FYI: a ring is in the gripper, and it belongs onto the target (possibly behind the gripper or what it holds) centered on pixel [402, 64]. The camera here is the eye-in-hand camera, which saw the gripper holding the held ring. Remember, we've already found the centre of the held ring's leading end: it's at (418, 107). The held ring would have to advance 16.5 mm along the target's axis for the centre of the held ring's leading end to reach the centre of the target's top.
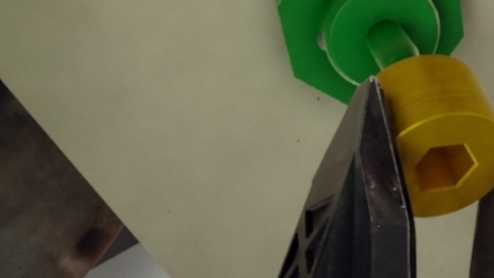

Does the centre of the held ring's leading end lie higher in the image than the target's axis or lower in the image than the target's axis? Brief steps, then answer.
Leading end at (418, 107), target at (402, 64)
Gap along the axis ≈ 16.5 mm
Pushed straight on, it lands at (398, 74)
Its miss has a component of 9.3 px toward the bottom of the picture
Scale that way ≈ 4.27 px/mm
Offset = 9.3 / 4.27 = 2.2 mm
So: lower
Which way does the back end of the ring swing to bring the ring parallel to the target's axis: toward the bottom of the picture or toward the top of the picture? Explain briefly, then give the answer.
Leading end at (418, 107)
10 mm back along its center line: (432, 142)
If it were straight, that would be at (432, 130)
The difference has a component of 12.5 px toward the bottom of the picture
At about 4.79 px/mm, that's 12.5 / 4.79 = 2.6 mm
Its back end leans asin(2.6 / 10) = 15° that way, so its leading end points toward the top of the picture
So: up
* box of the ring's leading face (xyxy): [352, 53, 481, 155]
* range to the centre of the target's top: 15.7 cm
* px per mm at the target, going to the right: 4.6
